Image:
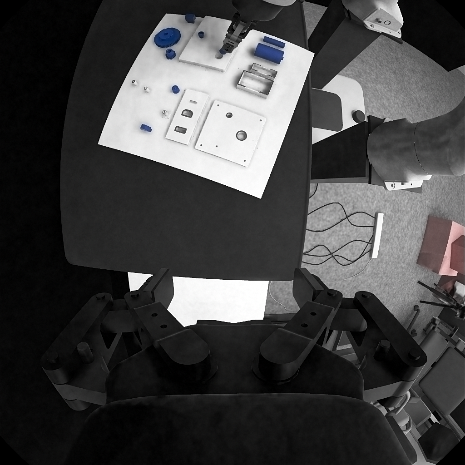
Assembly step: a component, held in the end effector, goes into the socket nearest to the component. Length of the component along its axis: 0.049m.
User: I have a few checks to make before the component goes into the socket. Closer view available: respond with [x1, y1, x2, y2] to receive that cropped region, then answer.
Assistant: [170, 10, 270, 110]
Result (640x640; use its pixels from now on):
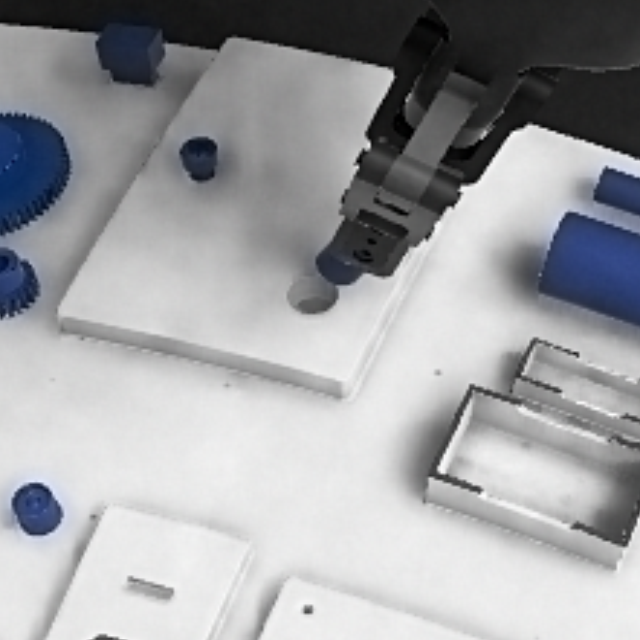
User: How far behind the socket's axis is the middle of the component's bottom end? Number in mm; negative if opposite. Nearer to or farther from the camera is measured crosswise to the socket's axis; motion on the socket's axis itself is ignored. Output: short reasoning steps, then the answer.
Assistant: Lower end at [337, 267], socket at [312, 294]
Gap along the axis ≈ 7.6 mm
Pushed straight in, it lands at [337, 279]
Its miss has a component of 13.8 px away from the viewer
Scale that way ≈ 2.19 px/mm
Offset = 13.8 / 2.19 = 6.3 mm
Final answer: 6.3
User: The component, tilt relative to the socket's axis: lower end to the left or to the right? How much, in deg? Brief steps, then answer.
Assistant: Lower end at [337, 267]
10 mm back along its center line: [351, 253]
If it were straight, that would be at [337, 250]
The difference has a component of 14.3 px to the right
At about 3.13 px/mm, that's 14.3 / 3.13 = 4.6 mm
Its back end leans asin(4.6 / 10) = 27° that way, so its lower end points to the left
Final answer: 27 degrees left
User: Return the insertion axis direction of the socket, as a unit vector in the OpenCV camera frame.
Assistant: [-0.02, -0.21, 0.98]
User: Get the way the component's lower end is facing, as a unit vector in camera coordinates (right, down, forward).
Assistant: [-0.48, -0.21, 0.85]
